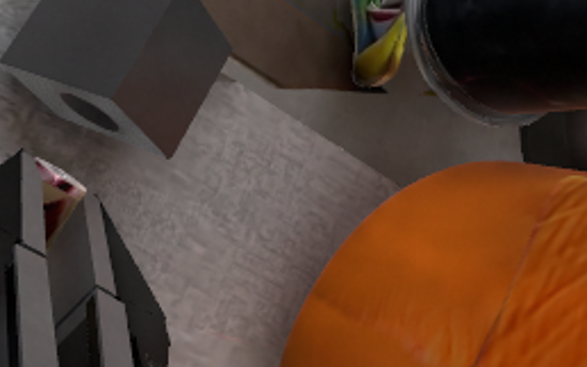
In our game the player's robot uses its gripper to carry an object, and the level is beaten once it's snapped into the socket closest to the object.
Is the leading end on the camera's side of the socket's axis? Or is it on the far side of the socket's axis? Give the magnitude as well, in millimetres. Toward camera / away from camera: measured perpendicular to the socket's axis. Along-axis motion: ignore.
Hard to tell from this view: probably between 11 mm to the camera's side and 2 mm to the far side. I'd look again from closer, or from another side.
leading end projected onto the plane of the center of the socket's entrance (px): [95, 113]
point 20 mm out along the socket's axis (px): [51, 172]
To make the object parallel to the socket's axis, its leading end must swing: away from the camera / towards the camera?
away
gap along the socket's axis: 19 mm
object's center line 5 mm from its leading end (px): [49, 187]
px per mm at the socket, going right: 3.5
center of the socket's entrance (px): [89, 112]
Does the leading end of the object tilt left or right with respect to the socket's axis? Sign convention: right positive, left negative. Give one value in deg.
0
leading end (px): [59, 171]
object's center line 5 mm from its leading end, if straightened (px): [49, 187]
